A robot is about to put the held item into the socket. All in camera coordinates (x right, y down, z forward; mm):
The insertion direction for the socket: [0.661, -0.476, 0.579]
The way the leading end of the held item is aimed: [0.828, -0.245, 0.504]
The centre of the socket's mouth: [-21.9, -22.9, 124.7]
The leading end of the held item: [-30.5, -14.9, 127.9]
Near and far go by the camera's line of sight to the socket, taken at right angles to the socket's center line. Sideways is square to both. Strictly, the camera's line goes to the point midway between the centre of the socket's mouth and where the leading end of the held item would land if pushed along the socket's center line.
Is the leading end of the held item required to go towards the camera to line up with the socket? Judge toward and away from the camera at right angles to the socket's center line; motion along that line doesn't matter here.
yes
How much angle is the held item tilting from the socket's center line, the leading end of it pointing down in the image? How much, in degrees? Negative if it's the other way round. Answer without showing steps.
15
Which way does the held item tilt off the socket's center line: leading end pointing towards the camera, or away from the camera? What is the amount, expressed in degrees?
towards, 8°
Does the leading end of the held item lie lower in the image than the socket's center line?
yes
